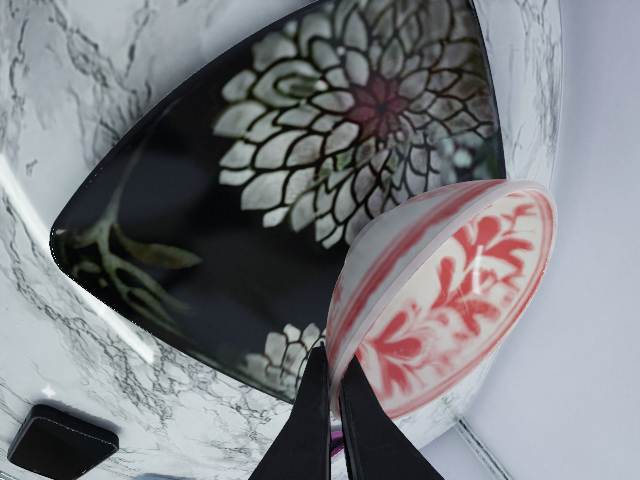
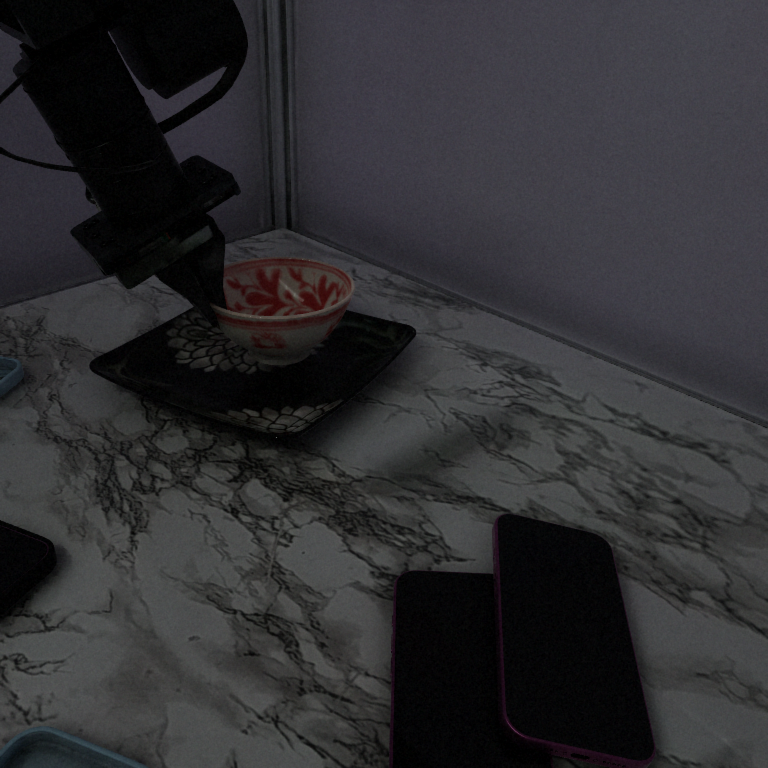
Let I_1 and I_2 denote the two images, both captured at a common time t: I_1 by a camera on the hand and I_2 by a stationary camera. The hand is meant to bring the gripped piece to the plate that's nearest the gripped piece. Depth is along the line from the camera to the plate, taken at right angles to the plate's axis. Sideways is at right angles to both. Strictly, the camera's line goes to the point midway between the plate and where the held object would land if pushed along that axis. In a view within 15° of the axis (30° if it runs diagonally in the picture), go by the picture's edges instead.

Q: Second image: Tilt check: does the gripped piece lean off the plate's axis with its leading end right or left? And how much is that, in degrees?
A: 0°
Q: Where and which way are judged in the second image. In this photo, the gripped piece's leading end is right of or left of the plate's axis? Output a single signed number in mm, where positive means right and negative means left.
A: +14.5
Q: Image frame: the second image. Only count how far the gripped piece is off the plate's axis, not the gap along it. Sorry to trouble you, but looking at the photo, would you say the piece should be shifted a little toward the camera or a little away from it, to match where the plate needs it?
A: away
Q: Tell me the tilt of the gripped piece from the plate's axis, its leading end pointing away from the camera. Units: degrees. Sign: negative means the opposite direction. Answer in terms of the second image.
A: -1
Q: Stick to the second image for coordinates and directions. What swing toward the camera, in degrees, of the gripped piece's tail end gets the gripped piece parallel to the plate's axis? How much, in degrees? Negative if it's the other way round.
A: +1
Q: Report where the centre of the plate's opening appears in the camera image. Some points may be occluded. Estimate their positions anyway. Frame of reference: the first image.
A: [368, 242]
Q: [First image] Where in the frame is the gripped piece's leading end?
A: [387, 254]
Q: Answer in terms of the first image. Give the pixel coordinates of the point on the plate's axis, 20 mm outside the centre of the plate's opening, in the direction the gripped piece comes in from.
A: [394, 266]
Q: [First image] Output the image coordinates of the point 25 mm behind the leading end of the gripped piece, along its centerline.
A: [419, 283]
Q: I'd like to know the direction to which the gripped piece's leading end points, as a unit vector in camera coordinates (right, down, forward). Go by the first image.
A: [-0.42, -0.48, 0.77]
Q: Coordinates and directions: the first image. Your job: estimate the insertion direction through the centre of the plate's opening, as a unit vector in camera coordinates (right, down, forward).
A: [-0.41, -0.49, 0.77]
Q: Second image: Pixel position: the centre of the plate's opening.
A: [261, 349]
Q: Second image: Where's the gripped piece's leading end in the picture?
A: [280, 351]
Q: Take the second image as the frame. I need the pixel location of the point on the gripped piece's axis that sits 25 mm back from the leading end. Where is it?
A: [279, 322]
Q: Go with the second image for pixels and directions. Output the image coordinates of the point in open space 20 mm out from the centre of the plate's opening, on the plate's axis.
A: [260, 327]
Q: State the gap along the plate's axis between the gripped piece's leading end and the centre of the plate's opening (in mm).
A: 0.5
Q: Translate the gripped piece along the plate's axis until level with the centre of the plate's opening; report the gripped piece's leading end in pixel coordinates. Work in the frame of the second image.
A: [280, 351]
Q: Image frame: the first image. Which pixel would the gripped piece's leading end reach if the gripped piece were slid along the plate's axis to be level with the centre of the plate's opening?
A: [387, 253]
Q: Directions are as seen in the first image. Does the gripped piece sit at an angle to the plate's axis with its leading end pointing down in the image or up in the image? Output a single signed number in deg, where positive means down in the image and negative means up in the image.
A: +1
